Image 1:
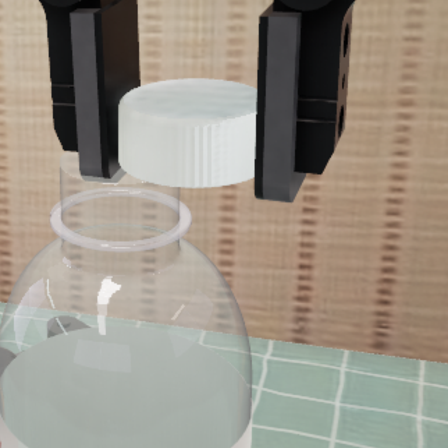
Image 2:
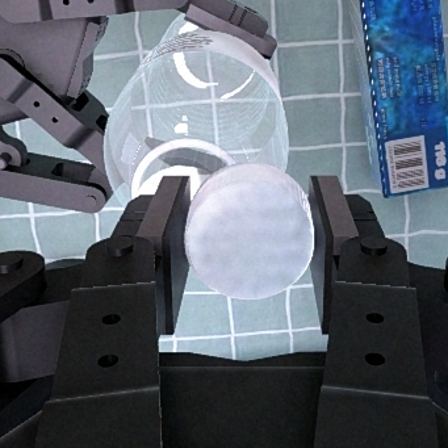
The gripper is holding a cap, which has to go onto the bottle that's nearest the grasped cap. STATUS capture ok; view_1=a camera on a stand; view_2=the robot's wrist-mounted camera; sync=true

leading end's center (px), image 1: (192, 160)
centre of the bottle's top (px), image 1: (119, 159)
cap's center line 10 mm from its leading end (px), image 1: (192, 115)
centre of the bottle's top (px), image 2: (184, 214)
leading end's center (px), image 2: (249, 219)
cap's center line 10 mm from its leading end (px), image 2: (249, 237)
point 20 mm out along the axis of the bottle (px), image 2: (176, 253)
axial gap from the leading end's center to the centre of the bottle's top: 1.9 mm
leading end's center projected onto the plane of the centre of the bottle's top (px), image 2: (249, 215)
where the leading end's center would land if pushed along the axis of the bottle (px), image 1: (192, 169)

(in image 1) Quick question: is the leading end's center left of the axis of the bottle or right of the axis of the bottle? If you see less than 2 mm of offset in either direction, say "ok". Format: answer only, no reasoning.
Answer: right
